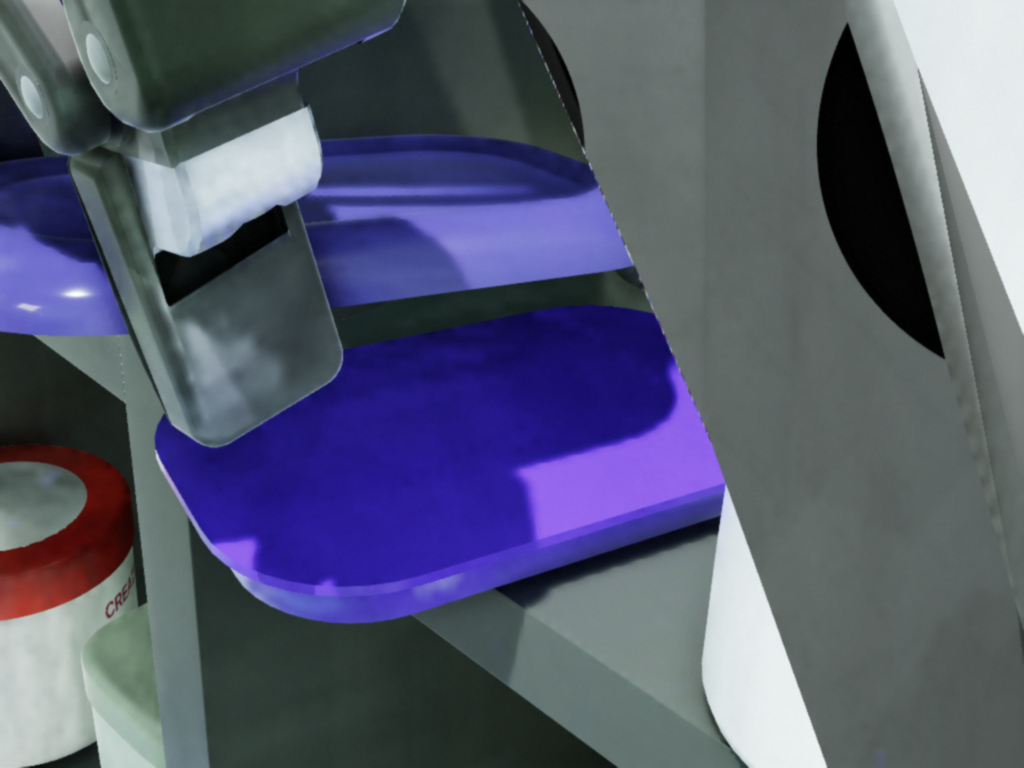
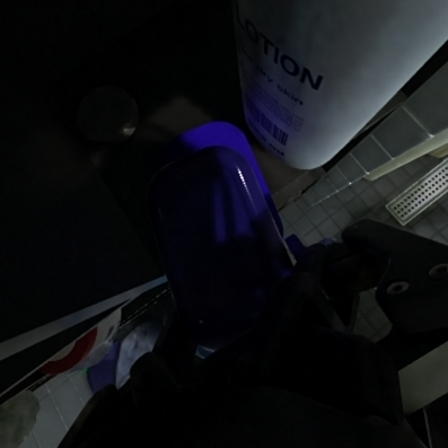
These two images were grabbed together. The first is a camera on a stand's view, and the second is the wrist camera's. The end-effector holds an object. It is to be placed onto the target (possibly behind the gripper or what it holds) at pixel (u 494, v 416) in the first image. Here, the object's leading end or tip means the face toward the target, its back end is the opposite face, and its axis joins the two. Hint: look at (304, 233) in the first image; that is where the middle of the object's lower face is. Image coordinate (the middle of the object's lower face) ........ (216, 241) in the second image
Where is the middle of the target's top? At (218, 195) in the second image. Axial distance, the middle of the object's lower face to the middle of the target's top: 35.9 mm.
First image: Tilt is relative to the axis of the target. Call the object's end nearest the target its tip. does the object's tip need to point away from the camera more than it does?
yes

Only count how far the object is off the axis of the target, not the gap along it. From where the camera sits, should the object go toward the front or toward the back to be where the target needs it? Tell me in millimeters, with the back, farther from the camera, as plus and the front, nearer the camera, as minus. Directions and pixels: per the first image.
+6.7 mm

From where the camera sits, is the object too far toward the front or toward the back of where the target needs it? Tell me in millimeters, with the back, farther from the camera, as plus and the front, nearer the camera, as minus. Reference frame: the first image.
-6.7 mm
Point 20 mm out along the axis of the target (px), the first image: (499, 312)
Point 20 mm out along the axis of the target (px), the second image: (214, 191)
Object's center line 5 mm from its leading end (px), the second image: (214, 241)
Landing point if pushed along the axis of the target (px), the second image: (223, 240)
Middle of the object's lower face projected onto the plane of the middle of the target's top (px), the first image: (310, 434)

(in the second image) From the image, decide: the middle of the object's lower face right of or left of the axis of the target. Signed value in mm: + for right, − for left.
3.7

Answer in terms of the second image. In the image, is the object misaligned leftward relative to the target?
No
